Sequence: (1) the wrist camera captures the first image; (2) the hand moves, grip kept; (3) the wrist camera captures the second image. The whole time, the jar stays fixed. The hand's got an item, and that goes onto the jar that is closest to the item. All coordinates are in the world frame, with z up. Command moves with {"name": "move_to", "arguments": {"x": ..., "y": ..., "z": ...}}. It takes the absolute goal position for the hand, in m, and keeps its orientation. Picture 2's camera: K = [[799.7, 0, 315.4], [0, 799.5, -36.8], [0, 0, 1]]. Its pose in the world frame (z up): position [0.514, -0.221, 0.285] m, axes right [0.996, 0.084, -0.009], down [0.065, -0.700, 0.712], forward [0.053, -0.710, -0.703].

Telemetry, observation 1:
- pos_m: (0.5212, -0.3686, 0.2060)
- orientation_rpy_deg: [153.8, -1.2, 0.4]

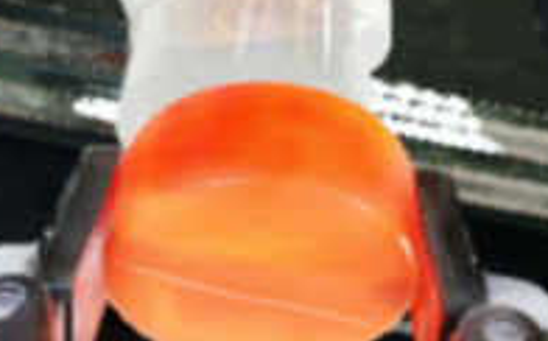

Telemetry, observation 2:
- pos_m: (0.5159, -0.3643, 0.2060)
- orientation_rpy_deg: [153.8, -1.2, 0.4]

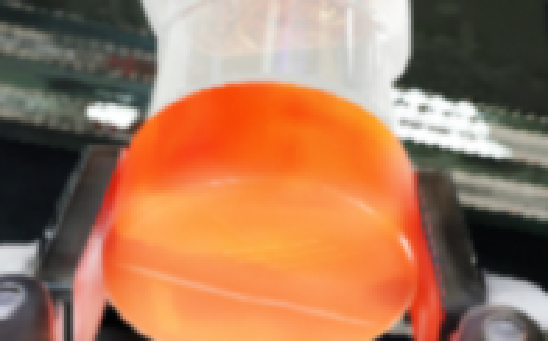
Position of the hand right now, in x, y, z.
(0.5159, -0.3643, 0.2060)
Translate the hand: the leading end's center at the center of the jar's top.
{"name": "move_to", "arguments": {"x": 0.5161, "y": -0.3642, "z": 0.1982}}
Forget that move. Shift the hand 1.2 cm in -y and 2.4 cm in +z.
{"name": "move_to", "arguments": {"x": 0.5159, "y": -0.3763, "z": 0.2300}}
